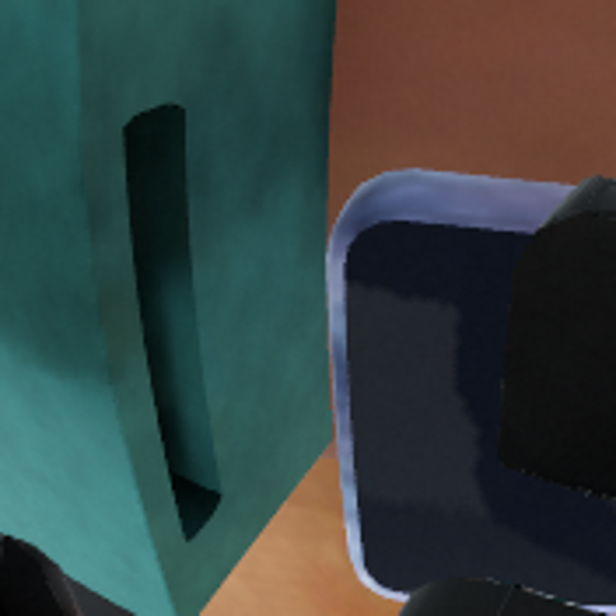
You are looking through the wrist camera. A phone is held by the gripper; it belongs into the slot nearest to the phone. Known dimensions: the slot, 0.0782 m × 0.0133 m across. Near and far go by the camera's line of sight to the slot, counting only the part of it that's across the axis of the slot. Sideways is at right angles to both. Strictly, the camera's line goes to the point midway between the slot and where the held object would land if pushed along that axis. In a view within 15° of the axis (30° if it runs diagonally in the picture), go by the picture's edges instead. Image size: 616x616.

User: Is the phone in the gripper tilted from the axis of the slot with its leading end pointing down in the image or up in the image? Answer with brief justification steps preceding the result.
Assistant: Leading end at (340, 413)
10 mm back along its center line: (407, 421)
If it were straight, that would be at (402, 433)
The difference has a component of 13.1 px up in the image
At about 6.77 px/mm, that's 13.1 / 6.77 = 1.9 mm
Its back end leans asin(1.9 / 10) = 11° that way, so its leading end points down in the image
Answer: down

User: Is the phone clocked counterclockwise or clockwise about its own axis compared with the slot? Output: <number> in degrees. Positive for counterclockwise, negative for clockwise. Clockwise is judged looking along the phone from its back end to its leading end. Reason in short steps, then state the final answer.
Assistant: Across its leading end, its midline runs from (332, 208) to (354, 557)
Matched to the slot, that would run from (334, 204) to (353, 562)
So it's rolled about 2° counterclockwise
Answer: 2

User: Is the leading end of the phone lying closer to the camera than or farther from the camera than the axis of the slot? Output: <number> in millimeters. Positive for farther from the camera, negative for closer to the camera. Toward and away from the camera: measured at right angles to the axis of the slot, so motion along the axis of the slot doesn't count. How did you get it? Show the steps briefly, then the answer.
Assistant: Leading end at (340, 413), slot at (174, 350)
Gap along the axis ≈ 29.2 mm
Pushed straight in, it lands at (183, 355)
Its miss has a component of 10.2 px farther from the camera
Scale that way ≈ 3.42 px/mm
Offset = 10.2 / 3.42 = 3.0 mm
Answer: 3.0

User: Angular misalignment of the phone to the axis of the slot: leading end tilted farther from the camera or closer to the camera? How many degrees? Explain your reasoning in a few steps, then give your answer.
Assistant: If it were straight, the phone would be seen about 69° from end-on
It's seen about 80° from end-on
Its back end leans 80 - 69 = 11° farther from the camera, so its leading end points closer to the camera
Answer: 11° closer
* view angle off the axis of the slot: 56°
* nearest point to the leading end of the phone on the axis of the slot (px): (333, 409)
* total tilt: 16°
